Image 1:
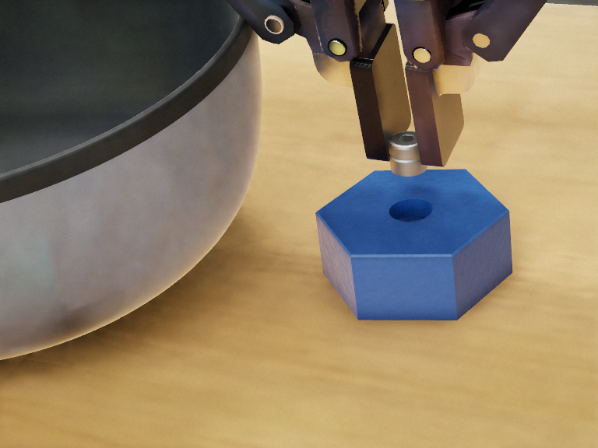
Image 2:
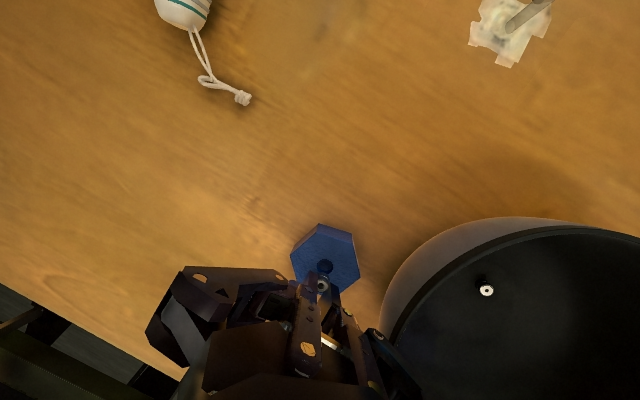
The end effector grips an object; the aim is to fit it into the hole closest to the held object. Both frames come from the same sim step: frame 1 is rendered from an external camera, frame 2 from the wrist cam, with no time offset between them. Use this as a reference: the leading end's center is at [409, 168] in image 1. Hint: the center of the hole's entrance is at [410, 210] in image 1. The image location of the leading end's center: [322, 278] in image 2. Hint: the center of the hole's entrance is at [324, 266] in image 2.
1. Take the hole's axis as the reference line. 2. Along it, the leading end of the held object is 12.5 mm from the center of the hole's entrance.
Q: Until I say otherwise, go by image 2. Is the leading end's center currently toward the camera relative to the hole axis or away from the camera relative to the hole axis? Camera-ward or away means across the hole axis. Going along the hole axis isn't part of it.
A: away
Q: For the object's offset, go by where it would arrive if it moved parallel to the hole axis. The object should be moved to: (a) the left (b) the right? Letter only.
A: b
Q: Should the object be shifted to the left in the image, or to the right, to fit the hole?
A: It should be shifted to the right.
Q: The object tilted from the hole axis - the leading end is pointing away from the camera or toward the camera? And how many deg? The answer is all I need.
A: 0 deg
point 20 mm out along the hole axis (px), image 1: [405, 151]
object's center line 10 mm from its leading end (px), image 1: [406, 138]
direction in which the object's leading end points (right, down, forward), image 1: [0.10, 0.86, 0.50]
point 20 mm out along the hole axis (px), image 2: [322, 280]
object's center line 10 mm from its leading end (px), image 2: [320, 286]
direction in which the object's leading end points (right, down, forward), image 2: [0.10, -0.22, 0.97]
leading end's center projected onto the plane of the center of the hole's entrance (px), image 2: [323, 270]
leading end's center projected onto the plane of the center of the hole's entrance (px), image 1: [412, 204]
